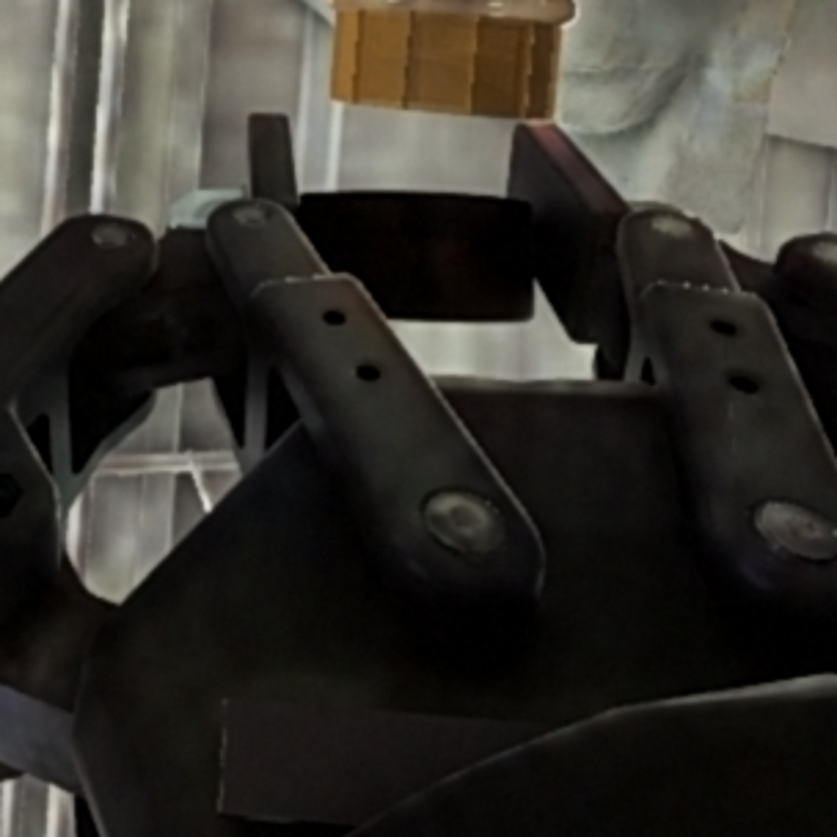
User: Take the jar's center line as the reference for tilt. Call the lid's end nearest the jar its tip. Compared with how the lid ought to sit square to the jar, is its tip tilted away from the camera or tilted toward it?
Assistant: Away from the camera
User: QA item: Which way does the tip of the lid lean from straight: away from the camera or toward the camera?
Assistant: The tip leans 13° away from the camera.
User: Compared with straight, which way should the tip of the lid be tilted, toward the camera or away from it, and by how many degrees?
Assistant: Toward the camera, 13°
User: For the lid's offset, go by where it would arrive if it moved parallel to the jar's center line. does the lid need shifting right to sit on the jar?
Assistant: yes
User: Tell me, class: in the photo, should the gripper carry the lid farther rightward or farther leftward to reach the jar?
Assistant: It should carry it farther rightward.
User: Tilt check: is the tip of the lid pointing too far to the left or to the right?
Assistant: left
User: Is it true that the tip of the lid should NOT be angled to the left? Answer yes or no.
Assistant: yes
